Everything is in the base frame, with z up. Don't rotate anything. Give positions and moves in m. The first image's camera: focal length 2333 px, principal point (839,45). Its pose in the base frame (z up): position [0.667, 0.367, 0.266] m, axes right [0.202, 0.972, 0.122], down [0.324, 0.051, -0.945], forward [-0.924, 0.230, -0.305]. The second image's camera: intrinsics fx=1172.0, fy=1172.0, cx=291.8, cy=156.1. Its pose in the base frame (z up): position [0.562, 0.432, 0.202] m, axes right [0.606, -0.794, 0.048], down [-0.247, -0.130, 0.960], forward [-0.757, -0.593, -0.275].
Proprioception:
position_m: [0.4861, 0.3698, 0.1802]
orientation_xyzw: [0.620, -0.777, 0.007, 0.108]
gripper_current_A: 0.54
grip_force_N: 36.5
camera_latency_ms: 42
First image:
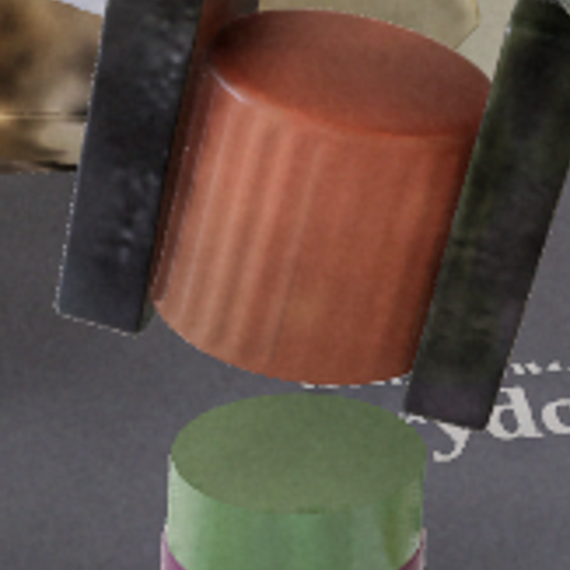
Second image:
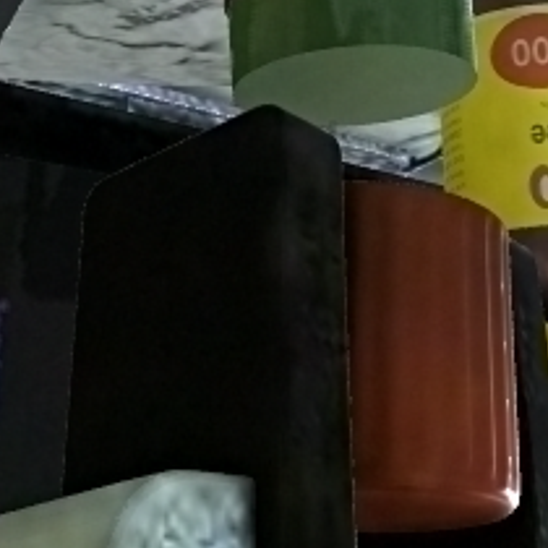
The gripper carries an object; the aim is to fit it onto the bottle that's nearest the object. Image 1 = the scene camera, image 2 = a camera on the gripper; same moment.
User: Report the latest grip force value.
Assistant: 36.5 N
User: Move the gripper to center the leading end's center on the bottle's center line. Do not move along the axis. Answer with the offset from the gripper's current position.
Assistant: [0.0013, 0.0008, 0.0000]
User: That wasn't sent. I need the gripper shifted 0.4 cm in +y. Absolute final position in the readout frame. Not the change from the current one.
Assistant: [0.4861, 0.3738, 0.1802]
